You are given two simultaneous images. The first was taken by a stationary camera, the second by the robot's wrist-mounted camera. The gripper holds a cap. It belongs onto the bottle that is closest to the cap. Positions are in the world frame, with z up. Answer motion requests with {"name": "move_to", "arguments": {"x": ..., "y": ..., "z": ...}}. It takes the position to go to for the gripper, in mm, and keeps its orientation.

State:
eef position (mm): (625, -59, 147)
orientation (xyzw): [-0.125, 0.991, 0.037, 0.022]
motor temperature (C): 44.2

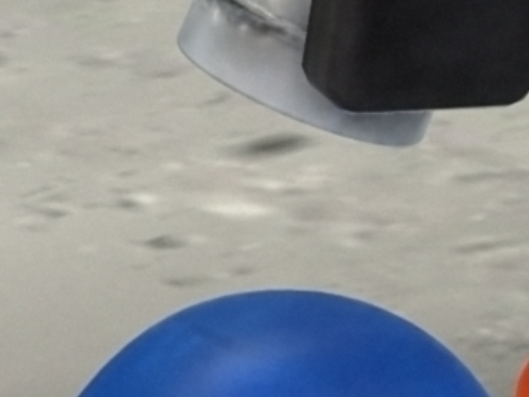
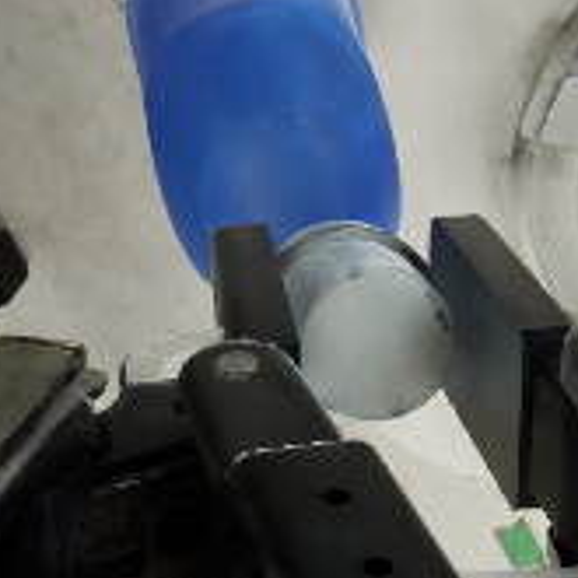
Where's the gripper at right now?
(625, -59, 147)
